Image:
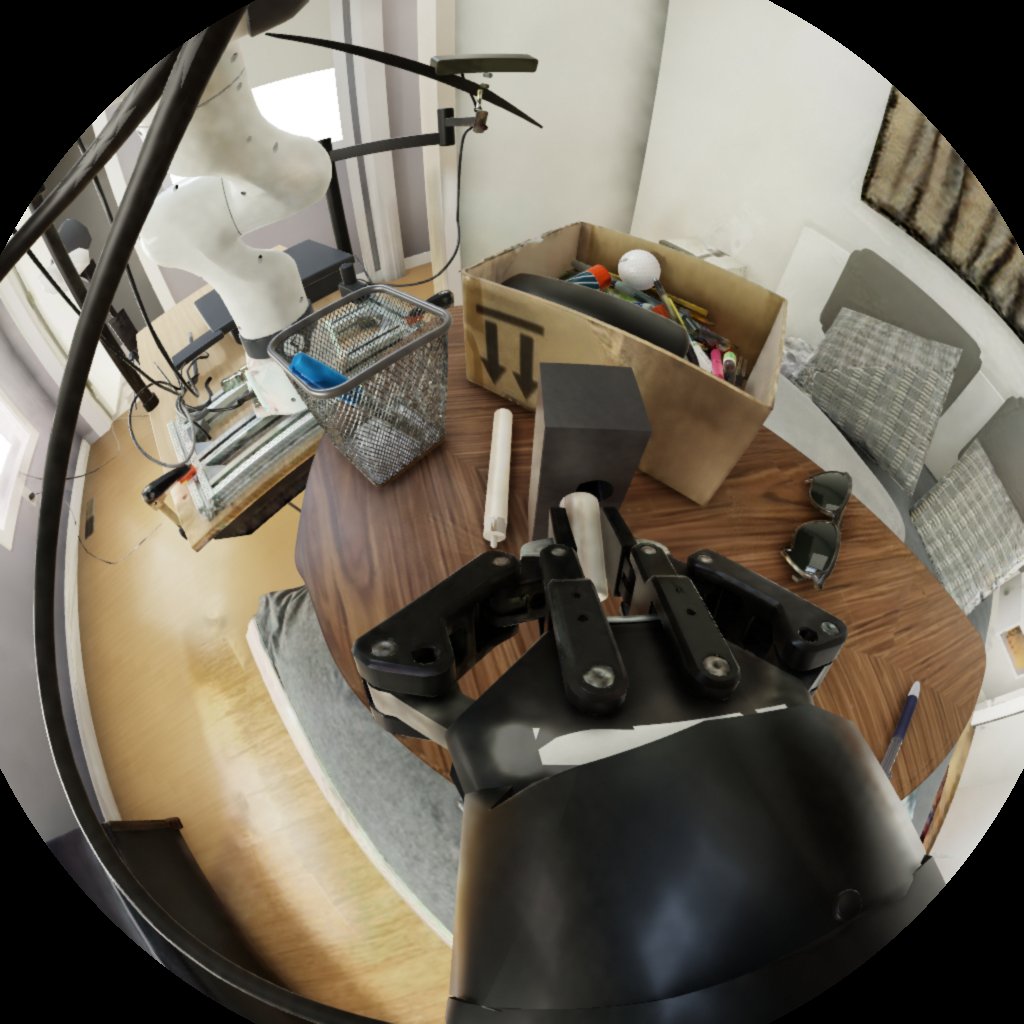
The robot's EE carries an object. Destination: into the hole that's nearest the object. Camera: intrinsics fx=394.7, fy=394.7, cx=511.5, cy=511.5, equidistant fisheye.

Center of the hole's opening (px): [593, 491]
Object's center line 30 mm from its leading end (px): [583, 562]
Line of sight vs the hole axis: 56°
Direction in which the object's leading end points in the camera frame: [0.00, -0.86, 0.51]
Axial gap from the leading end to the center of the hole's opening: 7.6 mm
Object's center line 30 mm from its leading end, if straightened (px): [584, 562]
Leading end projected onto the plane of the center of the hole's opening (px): [576, 487]
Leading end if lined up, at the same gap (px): [595, 505]
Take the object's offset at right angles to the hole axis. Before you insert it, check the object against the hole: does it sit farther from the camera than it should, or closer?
Closer
